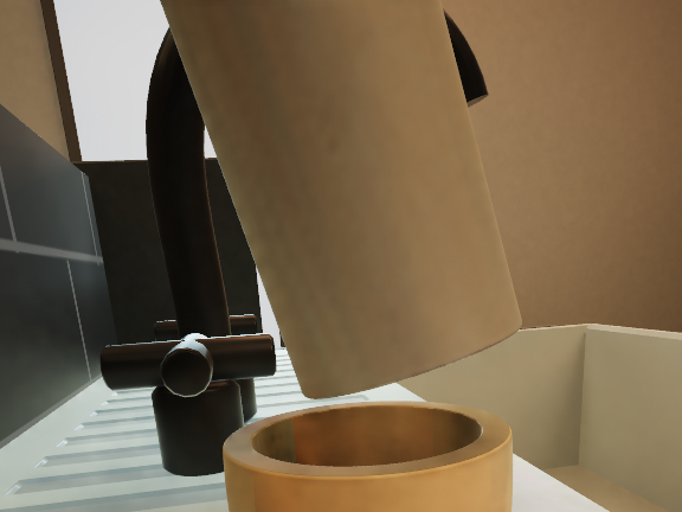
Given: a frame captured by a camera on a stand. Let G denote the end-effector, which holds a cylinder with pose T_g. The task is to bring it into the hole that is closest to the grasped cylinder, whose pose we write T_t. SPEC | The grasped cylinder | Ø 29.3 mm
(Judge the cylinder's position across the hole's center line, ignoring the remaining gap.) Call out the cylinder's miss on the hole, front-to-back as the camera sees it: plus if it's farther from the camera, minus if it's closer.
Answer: -4.2 mm

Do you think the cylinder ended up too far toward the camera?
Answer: Yes

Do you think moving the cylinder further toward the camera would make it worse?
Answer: Yes

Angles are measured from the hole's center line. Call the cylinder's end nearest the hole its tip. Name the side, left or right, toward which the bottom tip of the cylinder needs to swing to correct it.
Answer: left

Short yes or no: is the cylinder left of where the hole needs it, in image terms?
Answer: No

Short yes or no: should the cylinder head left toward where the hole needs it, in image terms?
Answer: Yes
